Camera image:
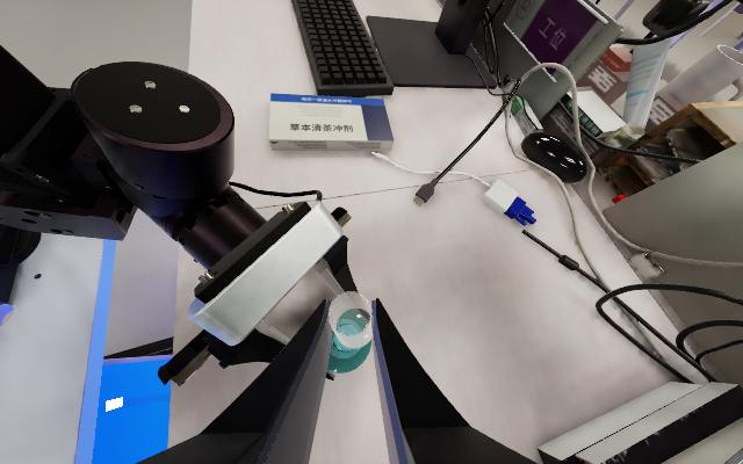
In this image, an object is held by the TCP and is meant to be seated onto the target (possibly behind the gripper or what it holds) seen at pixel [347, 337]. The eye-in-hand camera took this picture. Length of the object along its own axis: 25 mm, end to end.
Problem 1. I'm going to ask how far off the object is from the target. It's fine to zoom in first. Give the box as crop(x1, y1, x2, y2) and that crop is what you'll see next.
crop(280, 280, 400, 400)
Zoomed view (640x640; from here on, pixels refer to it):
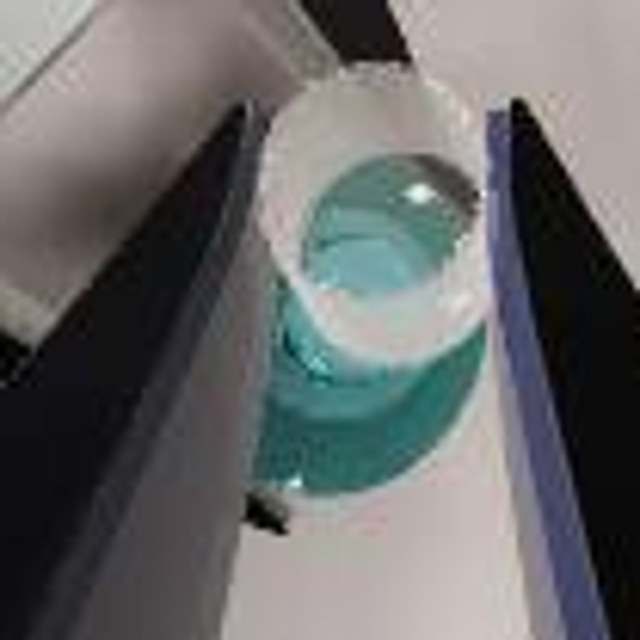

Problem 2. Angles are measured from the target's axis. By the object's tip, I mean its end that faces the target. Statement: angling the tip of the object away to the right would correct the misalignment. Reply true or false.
false

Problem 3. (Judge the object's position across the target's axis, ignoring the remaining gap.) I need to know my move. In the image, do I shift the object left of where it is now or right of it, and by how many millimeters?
Left of it, 2 mm

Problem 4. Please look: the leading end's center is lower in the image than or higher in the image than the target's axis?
higher

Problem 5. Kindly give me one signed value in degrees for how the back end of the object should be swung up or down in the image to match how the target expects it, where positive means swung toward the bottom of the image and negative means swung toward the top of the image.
+10°

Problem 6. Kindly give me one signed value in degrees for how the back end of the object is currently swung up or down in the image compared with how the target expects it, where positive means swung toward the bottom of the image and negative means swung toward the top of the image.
-10°
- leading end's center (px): [399, 250]
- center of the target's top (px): [359, 305]
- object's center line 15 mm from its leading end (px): [384, 207]
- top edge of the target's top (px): [362, 236]
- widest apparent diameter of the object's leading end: 223 px
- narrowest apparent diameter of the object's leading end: 207 px
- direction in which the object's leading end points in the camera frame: [0.03, 0.58, 0.81]

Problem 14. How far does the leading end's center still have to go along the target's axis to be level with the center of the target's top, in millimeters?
Unclear when looking along the axis: roughly 12 to 28 mm. A side view would settle it.
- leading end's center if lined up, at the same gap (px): [377, 299]
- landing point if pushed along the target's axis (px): [378, 264]
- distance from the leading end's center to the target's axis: 5 mm
